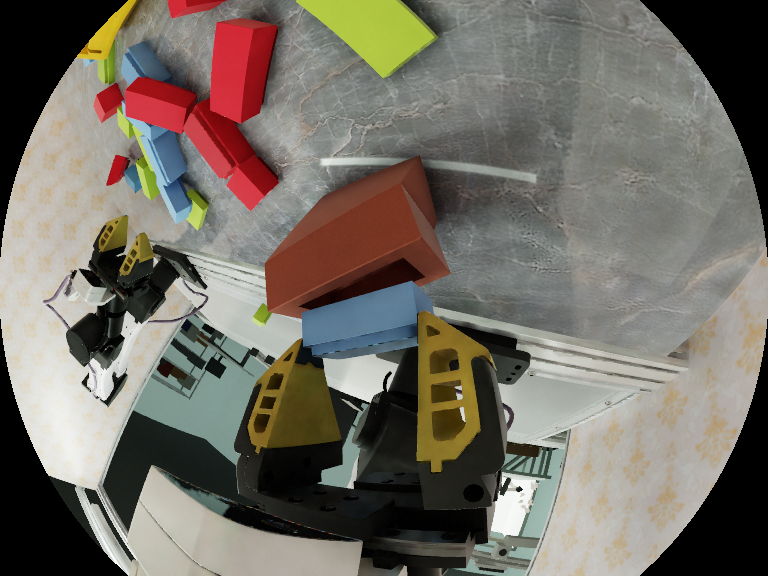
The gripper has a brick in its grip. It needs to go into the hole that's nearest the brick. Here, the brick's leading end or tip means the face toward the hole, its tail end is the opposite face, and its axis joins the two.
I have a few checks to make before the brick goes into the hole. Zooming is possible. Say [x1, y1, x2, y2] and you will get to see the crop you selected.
[260, 180, 520, 440]
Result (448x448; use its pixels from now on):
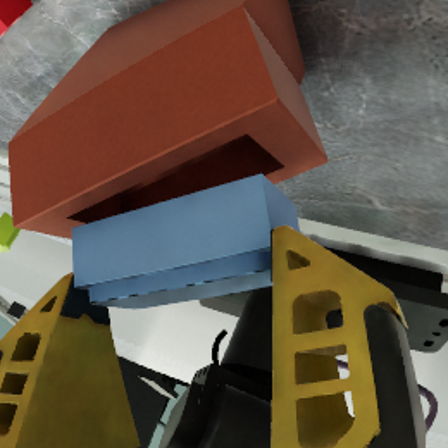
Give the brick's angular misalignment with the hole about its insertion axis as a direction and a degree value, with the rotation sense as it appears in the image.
clockwise 2 deg
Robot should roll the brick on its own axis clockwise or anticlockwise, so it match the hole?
anticlockwise
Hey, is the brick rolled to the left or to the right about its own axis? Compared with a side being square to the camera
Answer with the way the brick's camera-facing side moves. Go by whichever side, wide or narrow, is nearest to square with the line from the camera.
left
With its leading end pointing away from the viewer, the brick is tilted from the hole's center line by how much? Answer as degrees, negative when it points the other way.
0
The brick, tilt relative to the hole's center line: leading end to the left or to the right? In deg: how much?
7° right
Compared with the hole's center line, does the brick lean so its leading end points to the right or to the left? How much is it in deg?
7° right
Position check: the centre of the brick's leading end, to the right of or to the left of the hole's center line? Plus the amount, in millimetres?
1 mm right
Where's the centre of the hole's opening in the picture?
x=175, y=192
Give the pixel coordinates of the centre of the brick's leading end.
x=182, y=216
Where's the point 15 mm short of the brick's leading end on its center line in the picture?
x=187, y=264
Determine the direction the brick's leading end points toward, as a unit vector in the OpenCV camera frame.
[-0.12, -0.92, 0.37]
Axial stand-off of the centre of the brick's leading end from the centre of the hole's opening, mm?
8 mm
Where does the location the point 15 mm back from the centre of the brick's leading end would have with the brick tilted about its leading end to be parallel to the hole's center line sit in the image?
x=193, y=262
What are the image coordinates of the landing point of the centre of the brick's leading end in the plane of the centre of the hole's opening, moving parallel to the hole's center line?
x=177, y=192
